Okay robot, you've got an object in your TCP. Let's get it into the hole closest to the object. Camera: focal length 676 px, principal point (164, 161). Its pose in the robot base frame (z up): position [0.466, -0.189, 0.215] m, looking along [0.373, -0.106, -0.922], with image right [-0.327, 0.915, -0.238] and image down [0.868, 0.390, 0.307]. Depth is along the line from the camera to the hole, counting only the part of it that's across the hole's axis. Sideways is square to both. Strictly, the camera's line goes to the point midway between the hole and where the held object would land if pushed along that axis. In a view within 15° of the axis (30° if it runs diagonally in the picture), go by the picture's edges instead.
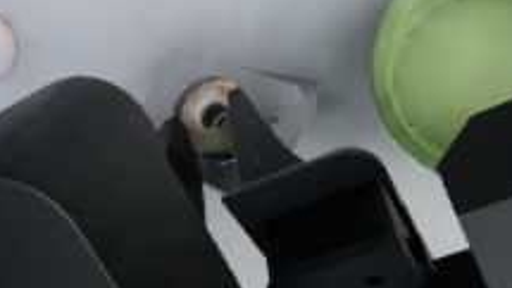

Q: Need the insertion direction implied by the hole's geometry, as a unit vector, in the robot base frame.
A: [0.42, 0.55, -0.73]

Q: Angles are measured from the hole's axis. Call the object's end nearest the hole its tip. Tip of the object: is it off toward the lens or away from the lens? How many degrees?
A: Away from the lens, 5.7°

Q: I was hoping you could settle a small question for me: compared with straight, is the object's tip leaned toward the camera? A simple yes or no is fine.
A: No

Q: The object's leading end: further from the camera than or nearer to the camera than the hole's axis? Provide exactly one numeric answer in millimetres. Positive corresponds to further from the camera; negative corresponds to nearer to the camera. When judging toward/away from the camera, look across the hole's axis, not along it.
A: -15.0

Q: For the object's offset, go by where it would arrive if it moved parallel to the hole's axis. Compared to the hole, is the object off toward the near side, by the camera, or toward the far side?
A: Toward the near side, 15.0 mm.

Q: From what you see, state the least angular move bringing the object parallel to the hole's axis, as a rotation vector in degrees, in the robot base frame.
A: [5, -5, -1]

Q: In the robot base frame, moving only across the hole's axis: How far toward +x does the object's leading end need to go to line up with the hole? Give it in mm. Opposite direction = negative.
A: -0.6

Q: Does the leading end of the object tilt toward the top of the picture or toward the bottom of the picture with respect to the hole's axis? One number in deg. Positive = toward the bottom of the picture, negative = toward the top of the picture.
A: -3.8

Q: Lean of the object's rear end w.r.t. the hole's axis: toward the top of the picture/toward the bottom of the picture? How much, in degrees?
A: down, 3.8°

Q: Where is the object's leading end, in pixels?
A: (227, 128)

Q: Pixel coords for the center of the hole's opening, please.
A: (203, 109)

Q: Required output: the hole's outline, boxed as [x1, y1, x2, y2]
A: [172, 76, 237, 143]

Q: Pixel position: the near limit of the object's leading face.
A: (252, 148)

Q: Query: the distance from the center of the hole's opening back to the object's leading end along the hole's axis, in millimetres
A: 3.3 mm

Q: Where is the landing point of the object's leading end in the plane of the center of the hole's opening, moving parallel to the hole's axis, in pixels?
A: (232, 132)
